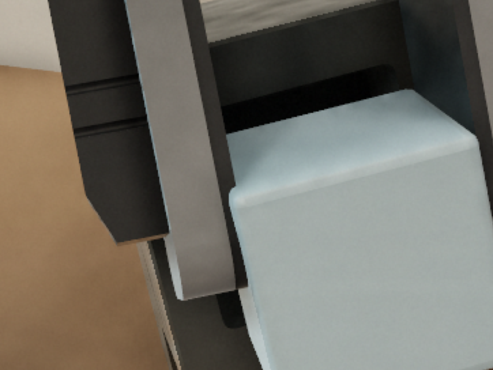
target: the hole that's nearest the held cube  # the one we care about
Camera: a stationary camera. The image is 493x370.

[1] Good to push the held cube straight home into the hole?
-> No. Swing the held cube's tail end 3° right, pivoting on its leading end. Then guide it straight in.
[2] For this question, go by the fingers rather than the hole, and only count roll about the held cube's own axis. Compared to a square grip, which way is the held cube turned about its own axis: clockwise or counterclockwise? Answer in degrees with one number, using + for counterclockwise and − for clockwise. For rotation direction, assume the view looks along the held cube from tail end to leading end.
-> 5
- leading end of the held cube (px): (330, 214)
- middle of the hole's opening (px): (308, 197)
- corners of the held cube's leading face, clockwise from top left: (199, 138), (413, 84), (452, 285), (250, 341)
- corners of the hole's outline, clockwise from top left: (171, 119), (393, 61), (434, 269), (225, 331)
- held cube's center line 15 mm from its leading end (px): (360, 255)
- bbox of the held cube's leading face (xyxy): [199, 84, 452, 341]
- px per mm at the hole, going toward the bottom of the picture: 8.3
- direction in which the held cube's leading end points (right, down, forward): [-0.23, -0.26, 0.94]
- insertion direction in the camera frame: [-0.28, -0.27, 0.92]
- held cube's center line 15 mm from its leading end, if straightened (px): (368, 256)
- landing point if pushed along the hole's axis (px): (313, 194)
